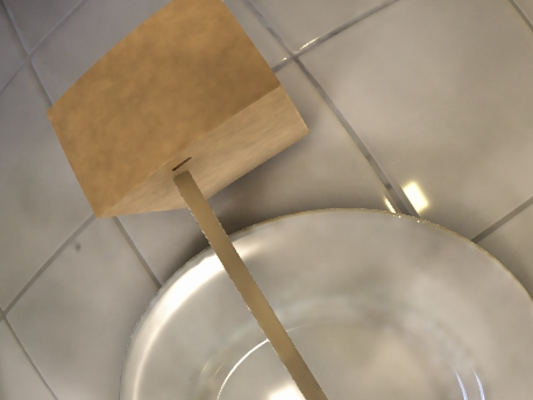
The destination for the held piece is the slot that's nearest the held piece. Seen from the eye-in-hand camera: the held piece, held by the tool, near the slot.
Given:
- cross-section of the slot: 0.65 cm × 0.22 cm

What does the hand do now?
Swing the held piece's back end 6° further from the camera, pivoting on its leading end. Roll it 24° anticlockwise, as seen from its back end. Move the held piece 2 mm to the right and 5 mm nearer to the camera. Then guide it straight in.

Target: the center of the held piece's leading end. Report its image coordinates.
(180, 174)

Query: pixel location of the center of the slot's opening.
(181, 164)

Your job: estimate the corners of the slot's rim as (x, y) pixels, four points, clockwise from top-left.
(170, 170), (189, 156), (192, 157), (174, 170)

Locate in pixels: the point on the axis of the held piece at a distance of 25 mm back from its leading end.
(223, 248)

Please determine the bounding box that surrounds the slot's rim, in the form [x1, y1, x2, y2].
[170, 156, 192, 170]

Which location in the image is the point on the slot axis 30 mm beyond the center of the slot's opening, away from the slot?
(237, 258)

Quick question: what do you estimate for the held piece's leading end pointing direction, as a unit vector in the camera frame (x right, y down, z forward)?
[-0.52, -0.86, 0.01]

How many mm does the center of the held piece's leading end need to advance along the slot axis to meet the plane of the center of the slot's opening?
1 mm

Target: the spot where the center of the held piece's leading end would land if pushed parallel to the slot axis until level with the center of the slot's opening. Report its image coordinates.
(178, 171)

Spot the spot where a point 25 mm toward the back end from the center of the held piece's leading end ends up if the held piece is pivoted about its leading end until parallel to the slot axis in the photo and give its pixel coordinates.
(224, 249)

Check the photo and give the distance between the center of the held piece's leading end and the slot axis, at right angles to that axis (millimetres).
5
